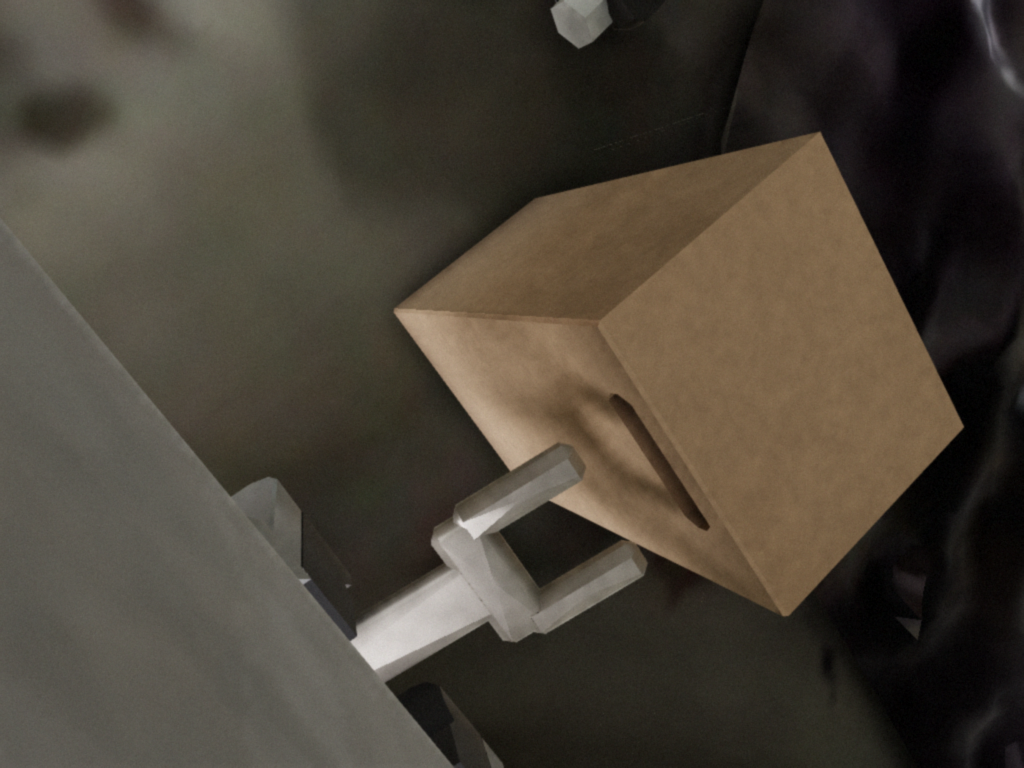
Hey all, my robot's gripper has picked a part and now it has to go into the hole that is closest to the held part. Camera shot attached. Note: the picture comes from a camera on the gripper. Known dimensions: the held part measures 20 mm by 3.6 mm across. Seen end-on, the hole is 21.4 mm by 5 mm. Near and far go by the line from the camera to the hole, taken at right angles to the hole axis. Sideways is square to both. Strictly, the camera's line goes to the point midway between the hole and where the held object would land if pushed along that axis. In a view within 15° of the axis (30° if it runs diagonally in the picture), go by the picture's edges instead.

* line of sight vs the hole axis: 71°
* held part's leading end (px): (611, 505)
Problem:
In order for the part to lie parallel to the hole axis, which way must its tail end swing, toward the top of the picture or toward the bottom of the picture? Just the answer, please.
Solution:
down
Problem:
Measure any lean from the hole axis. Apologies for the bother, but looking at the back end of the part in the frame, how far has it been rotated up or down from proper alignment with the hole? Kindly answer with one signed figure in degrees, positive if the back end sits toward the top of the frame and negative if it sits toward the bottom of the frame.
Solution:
+12°
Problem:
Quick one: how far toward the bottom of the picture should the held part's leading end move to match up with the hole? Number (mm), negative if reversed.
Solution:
+0.3
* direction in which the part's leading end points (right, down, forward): [0.85, -0.52, -0.06]
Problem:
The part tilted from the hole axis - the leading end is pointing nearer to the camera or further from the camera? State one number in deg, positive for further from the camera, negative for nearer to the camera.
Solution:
-17
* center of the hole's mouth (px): (659, 463)
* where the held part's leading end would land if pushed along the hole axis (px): (657, 462)
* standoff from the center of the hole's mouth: 7.7 mm
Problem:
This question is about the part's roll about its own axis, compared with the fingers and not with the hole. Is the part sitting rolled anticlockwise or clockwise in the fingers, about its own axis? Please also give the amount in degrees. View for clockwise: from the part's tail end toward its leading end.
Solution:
0°
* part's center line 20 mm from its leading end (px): (464, 593)
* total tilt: 21°
